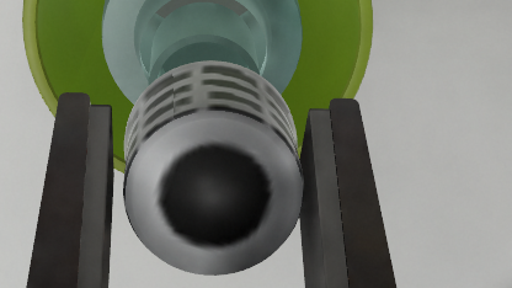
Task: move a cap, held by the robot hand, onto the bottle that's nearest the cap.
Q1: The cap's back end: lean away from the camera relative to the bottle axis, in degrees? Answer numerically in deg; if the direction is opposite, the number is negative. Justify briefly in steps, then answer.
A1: If it were straight, the cap would be seen about 23° from end-on
It's seen about 19° from end-on
Its back end leans 23 - 19 = 4° towards the camera, so its leading end points away from the camera
So: -4

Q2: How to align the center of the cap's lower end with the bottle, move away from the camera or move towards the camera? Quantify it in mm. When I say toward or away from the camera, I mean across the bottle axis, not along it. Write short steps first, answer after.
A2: Leading end at (211, 143), bottle at (205, 88)
Gap along the axis ≈ 20.6 mm
Pushed straight on, it lands at (208, 99)
Its miss has a component of 10.4 px away from the camera
Scale that way ≈ 5.31 px/mm
Offset = 10.4 / 5.31 = 2.0 mm
So: towards, 2.0 mm
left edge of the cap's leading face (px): (124, 149)
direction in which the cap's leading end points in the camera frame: [-0.10, -0.32, 0.94]
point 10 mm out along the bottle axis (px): (206, 109)
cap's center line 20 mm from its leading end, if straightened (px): (214, 197)
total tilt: 4°
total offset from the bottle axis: 2.0 mm
